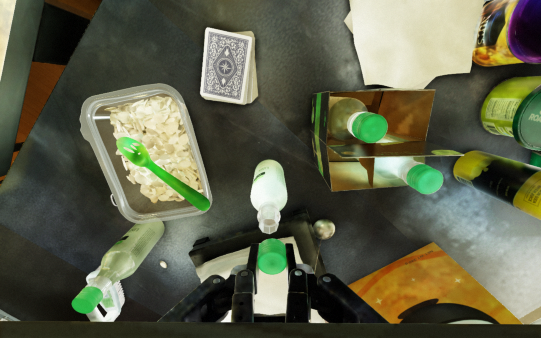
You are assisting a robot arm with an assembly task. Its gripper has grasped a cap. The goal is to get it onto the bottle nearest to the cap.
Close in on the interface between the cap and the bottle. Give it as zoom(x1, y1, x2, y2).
zoom(230, 190, 330, 290)
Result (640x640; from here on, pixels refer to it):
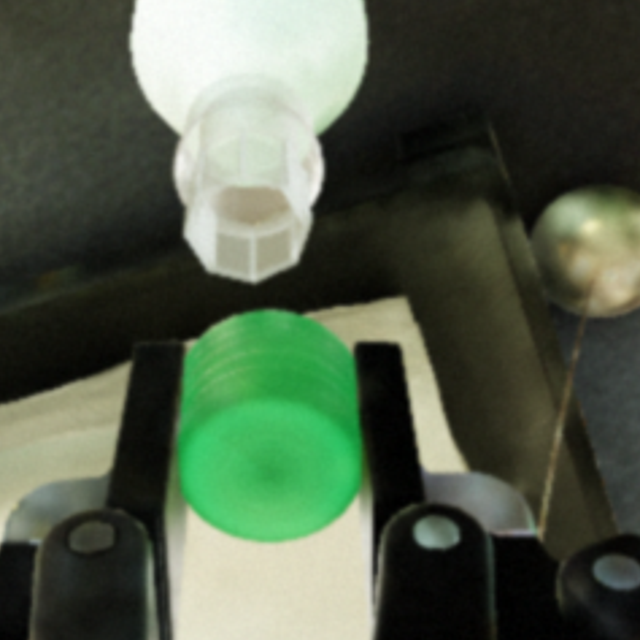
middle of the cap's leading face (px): (269,379)
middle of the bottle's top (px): (248,228)
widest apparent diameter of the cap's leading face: 178 px
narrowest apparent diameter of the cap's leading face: 147 px
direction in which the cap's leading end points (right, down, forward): [0.01, -0.33, 0.95]
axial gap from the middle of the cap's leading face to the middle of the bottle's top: 29 mm
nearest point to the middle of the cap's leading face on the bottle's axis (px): (247,346)
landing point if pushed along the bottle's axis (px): (268,258)
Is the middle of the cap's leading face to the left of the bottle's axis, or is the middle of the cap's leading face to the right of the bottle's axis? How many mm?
3 mm right
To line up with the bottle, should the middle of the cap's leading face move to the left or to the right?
left
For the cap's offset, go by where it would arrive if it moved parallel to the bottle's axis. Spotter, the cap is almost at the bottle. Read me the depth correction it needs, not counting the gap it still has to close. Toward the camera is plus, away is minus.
+6 mm
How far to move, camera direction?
6 mm toward the camera.
